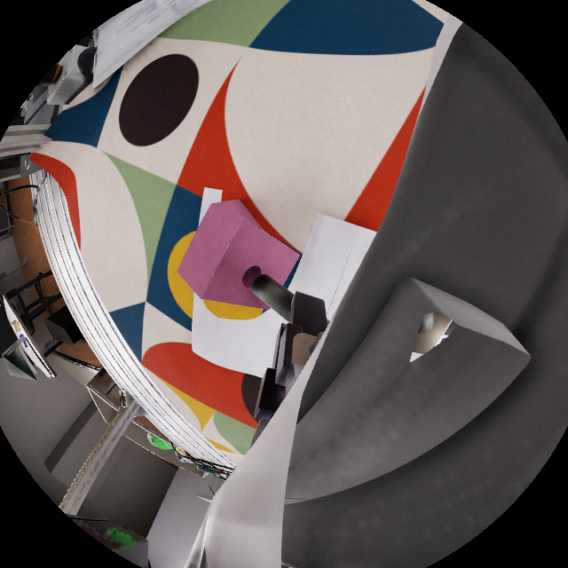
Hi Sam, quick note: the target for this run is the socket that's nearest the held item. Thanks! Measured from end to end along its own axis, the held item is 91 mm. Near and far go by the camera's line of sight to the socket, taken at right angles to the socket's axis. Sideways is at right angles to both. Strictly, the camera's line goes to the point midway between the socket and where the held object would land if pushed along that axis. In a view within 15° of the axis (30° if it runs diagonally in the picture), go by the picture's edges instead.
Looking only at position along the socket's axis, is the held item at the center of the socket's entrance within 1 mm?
No

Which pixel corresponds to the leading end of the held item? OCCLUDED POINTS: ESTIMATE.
(256, 281)

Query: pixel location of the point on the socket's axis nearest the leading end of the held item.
(256, 279)

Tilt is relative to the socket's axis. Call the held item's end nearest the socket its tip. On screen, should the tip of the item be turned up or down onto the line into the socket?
down

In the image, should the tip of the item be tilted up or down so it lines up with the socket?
down

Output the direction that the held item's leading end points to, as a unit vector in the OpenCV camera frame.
[-0.71, -0.52, 0.47]

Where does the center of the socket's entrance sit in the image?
(252, 276)

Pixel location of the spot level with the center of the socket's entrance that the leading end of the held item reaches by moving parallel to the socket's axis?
(253, 278)

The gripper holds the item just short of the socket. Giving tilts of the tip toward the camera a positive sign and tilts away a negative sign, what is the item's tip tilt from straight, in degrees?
+4°
